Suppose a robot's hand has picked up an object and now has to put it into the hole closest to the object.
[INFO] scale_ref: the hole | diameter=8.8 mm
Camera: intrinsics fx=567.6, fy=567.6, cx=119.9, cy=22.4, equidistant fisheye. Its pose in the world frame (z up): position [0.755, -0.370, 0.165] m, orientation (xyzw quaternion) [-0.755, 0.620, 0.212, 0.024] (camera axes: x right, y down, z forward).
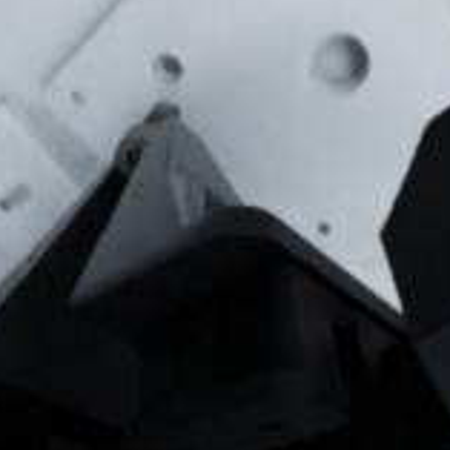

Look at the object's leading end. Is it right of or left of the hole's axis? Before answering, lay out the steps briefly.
Leading end at (166, 112), hole at (166, 69)
Gap along the axis ≈ 9.5 mm
Pushed straight in, it lands at (175, 100)
Its miss has a component of 9.1 px right
Scale that way ≈ 3.31 px/mm
Offset = 9.1 / 3.31 = 2.7 mm
Answer: right
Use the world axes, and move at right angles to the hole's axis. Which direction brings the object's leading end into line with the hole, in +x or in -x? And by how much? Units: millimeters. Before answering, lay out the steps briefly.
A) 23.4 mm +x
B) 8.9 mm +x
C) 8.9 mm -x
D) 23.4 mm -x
Move right ≈ -2.8 mm, along [0.15, -0.99, 0.00]
Move down in the image ≈ -9.4 mm, along [-0.99, -0.15, 0.00]
x: -2.8 × 0.15 + -9.4 × -0.99 = 8.9 mm
Answer: B
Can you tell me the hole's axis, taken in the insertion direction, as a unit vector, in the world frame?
[0.00, 0.00, -1.00]
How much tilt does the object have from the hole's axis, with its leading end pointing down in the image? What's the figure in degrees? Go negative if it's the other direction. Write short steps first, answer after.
Leading end at (166, 112)
10 mm back along its center line: (157, 128)
If it were straight, that would be at (155, 126)
The difference has a component of 1.0 px down in the image
At about 3.43 px/mm, that's 1.0 / 3.43 = 0.3 mm
Its back end leans asin(0.3 / 10) = 2° that way, so its leading end points up in the image
Answer: -2
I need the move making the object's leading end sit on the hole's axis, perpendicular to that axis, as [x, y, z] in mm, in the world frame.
[8.9, 4.1, 0.0]
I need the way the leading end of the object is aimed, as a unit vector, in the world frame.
[0.02, 0.07, -1.00]
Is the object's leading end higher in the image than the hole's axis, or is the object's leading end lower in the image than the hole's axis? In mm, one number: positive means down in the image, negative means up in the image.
9.4
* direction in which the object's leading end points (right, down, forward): [0.29, -0.26, 0.92]
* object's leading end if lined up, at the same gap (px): (157, 80)
